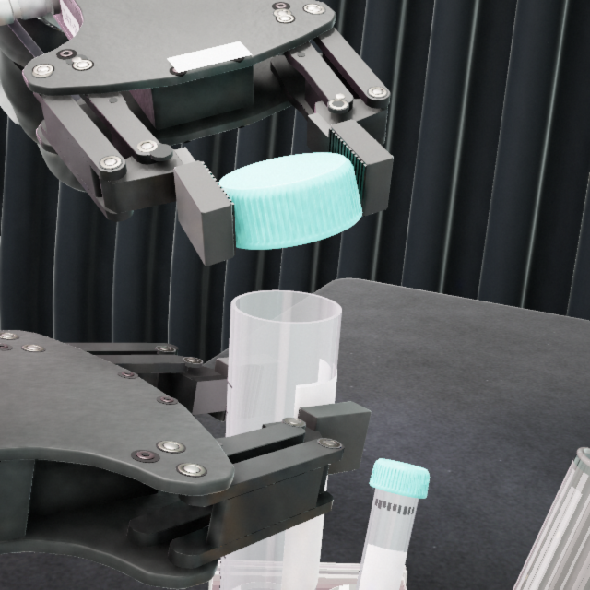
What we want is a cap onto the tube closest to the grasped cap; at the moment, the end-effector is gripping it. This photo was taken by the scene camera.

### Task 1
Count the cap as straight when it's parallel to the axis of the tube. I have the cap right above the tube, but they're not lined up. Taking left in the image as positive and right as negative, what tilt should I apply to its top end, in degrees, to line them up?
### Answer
-14°

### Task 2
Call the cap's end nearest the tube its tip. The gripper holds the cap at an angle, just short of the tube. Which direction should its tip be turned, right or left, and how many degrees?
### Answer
Left, 14 degrees

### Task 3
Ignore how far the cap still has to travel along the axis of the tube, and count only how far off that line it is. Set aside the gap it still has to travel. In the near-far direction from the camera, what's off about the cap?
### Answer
It's too near the camera.

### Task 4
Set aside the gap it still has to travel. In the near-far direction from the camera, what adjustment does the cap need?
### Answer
Move it farther from the camera.

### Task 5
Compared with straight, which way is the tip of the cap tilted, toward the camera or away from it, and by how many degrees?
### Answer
Away from the camera, 4°
